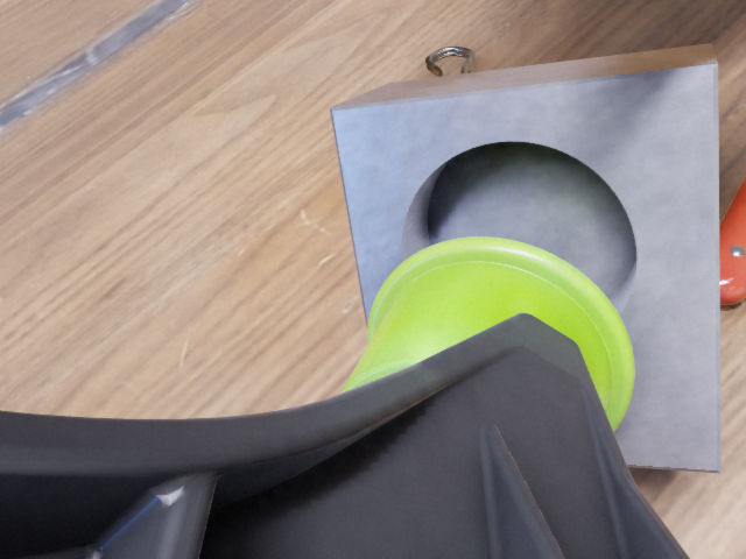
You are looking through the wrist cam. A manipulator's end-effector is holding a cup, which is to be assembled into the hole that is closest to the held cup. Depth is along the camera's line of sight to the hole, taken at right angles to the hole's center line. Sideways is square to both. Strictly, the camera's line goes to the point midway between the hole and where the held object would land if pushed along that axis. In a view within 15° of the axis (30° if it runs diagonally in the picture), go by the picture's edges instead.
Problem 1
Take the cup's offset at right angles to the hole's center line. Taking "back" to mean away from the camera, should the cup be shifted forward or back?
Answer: forward
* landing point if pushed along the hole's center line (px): [525, 292]
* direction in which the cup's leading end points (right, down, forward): [0.37, -0.46, 0.81]

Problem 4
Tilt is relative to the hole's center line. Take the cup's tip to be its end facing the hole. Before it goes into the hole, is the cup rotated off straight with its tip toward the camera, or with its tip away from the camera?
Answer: It's rotated with its tip toward the camera.

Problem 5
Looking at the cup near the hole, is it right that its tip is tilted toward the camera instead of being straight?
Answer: Yes
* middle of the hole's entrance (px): [513, 258]
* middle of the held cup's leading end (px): [495, 356]
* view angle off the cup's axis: 36°

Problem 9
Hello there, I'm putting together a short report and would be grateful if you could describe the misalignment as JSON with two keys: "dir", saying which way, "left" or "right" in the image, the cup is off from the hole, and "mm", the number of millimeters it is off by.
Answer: {"dir": "right", "mm": 6.0}

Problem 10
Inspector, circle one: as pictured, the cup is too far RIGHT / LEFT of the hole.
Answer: Right
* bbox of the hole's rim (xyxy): [402, 141, 636, 363]
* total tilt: 7°
